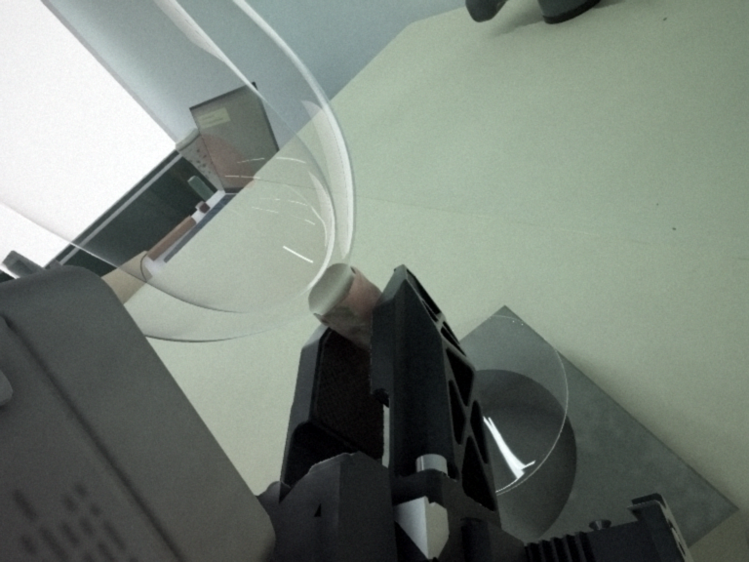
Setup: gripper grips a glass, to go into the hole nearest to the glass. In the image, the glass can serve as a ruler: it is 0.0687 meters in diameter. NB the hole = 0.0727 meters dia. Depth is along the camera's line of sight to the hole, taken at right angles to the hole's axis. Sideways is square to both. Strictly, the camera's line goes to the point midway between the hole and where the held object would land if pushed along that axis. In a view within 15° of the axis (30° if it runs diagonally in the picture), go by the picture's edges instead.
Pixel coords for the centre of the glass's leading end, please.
(473, 399)

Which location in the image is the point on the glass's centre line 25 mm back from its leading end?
(436, 371)

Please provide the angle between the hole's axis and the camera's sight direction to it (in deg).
33

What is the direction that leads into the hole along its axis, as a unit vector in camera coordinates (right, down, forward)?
[0.52, 0.64, 0.57]

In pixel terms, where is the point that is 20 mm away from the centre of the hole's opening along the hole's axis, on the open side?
(452, 428)

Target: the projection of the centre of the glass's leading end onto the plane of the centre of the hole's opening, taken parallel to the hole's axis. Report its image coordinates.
(491, 422)

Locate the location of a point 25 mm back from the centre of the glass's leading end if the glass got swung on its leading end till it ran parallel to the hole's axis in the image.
(443, 363)

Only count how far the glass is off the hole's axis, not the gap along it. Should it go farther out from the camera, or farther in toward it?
Farther in toward the camera, 4.9 mm.

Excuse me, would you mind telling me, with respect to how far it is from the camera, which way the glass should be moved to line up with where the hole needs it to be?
Nearer the camera

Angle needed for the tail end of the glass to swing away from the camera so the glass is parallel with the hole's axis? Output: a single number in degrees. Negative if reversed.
1

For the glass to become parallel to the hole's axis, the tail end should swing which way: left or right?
right

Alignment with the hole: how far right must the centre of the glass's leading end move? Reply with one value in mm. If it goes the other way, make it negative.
-12.4
